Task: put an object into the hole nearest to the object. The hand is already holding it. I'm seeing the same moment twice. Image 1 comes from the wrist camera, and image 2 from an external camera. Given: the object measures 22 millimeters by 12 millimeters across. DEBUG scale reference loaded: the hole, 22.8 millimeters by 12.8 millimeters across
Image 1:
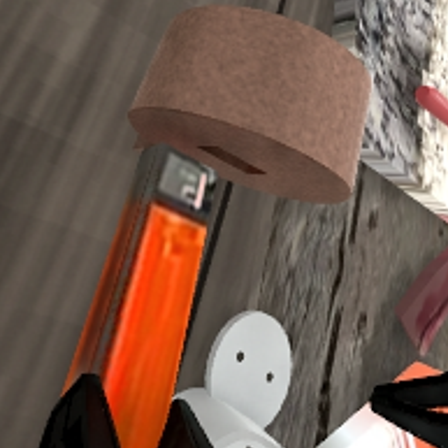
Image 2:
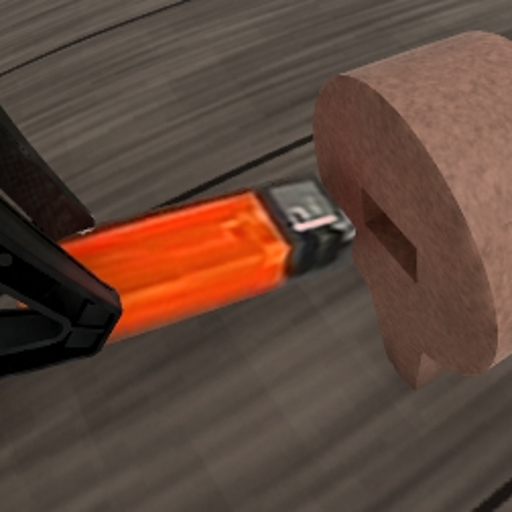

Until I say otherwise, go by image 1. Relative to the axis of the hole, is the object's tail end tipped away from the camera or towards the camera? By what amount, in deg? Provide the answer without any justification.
Towards, 12°

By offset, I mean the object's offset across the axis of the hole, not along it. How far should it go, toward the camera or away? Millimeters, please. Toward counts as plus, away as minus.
-4.7 mm

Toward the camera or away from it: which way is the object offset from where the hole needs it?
Toward

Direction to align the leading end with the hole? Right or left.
Right

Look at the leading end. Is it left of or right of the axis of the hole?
Left

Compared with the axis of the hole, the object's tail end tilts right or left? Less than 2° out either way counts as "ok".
Right
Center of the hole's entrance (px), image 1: (232, 160)
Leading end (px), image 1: (180, 161)
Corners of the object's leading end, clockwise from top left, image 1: (142, 150), (163, 141), (218, 172), (195, 178)
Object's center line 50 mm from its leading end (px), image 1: (129, 352)
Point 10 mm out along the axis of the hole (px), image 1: (222, 190)
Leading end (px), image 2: (330, 217)
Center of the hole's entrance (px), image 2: (388, 235)
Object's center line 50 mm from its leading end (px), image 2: (134, 272)
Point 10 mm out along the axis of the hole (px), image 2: (351, 254)
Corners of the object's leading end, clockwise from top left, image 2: (312, 171), (355, 228), (349, 264), (308, 207)
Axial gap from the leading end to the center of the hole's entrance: 7.0 mm
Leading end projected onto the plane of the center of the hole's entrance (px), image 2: (354, 205)
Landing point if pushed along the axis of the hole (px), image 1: (188, 140)

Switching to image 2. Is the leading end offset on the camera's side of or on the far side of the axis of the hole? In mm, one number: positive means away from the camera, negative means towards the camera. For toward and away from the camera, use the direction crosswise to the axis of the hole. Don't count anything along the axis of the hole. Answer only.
13.3

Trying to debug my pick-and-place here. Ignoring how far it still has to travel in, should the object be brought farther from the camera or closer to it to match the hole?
Closer
